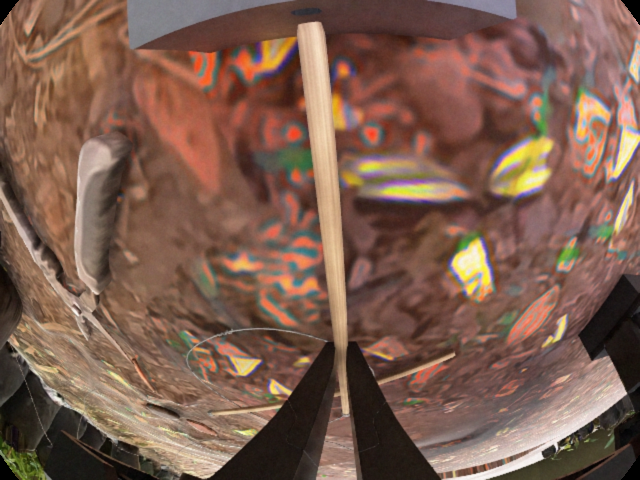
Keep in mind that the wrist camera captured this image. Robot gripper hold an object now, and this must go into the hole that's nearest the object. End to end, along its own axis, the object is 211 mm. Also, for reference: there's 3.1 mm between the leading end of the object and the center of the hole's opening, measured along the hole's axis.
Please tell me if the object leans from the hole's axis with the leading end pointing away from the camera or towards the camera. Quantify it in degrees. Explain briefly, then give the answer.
Leading end at (309, 23)
50 mm back along its center line: (332, 237)
If it were straight, that would be at (323, 245)
The difference has a component of 7.0 px away from the camera
At about 2.2 px/mm, that's 7.0 / 2.2 = 3.2 mm
Its rear end leans asin(3.2 / 50) = 4° that way, so its leading end points towards the camera
So: towards, 4°
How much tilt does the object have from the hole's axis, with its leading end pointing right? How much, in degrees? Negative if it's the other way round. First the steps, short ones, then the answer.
Leading end at (309, 23)
50 mm back along its center line: (332, 237)
If it were straight, that would be at (323, 245)
The difference has a component of 9.0 px right
At about 3.97 px/mm, that's 9.0 / 3.97 = 2.3 mm
Its rear end leans asin(2.3 / 50) = 3° that way, so its leading end points left
So: -3
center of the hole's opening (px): (306, 11)
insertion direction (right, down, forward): [-0.06, -0.83, -0.55]
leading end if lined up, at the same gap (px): (307, 25)
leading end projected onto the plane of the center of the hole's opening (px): (309, 9)
